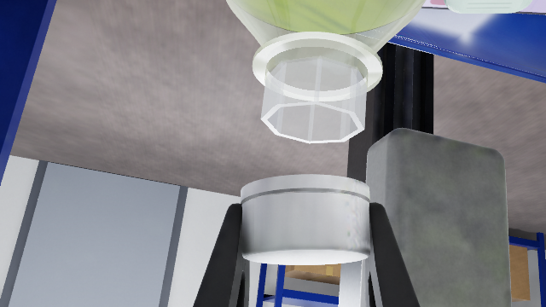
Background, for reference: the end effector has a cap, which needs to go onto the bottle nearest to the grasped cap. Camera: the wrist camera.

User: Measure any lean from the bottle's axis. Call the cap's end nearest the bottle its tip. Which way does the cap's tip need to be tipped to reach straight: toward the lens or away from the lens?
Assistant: Away from the lens, by 2°.
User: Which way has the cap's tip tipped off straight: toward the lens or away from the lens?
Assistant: Toward the lens, by 2°.
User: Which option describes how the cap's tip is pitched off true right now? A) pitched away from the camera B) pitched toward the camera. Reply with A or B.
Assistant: B
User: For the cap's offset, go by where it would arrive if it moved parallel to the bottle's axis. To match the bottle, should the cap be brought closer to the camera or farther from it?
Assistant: Closer
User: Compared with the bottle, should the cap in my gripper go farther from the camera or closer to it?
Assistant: It should go closer to the camera.
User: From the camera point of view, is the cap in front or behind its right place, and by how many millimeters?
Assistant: Behind, 7.6 mm
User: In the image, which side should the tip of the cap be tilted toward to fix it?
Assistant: Right
